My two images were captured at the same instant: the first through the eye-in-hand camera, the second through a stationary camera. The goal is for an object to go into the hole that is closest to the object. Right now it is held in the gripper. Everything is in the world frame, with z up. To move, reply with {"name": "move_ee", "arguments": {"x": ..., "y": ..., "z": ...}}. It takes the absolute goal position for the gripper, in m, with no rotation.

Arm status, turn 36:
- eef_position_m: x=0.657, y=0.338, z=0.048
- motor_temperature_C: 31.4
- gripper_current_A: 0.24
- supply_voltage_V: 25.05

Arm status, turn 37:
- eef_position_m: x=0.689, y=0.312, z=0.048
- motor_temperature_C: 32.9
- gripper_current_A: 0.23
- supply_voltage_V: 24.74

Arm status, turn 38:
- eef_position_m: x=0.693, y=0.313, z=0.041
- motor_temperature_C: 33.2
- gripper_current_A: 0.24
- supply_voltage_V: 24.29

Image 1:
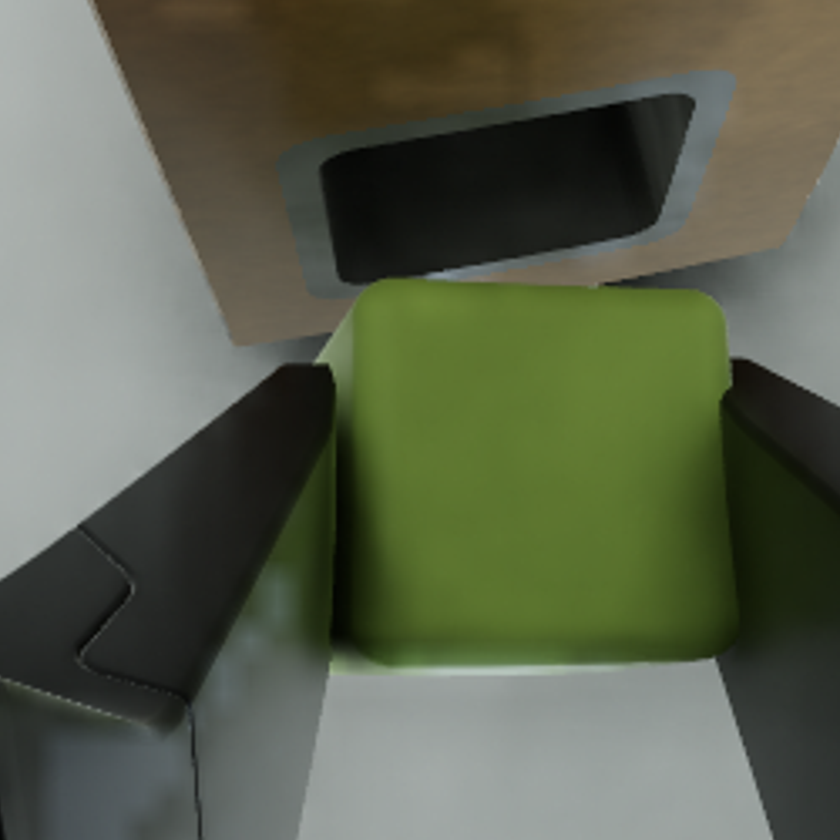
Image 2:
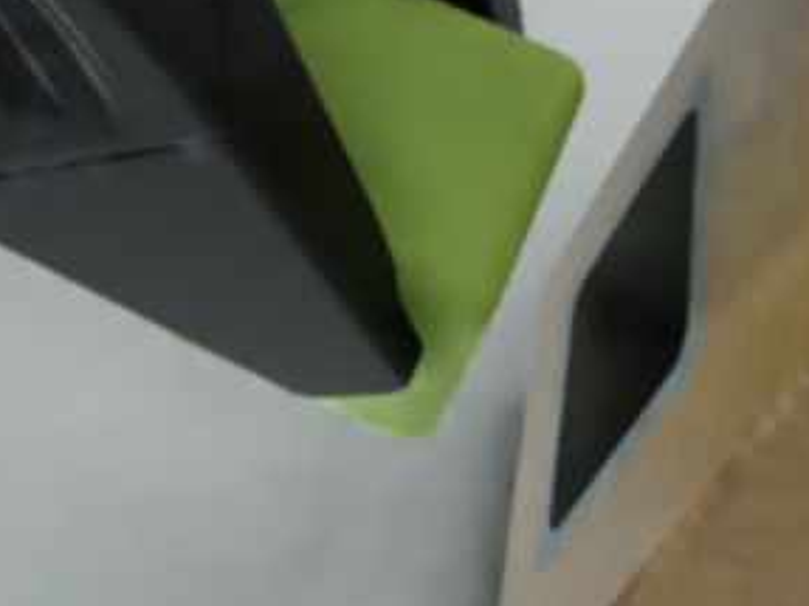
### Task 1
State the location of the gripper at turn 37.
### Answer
x=0.689, y=0.312, z=0.048

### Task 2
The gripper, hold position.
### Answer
{"name": "move_ee", "arguments": {"x": 0.693, "y": 0.313, "z": 0.041}}
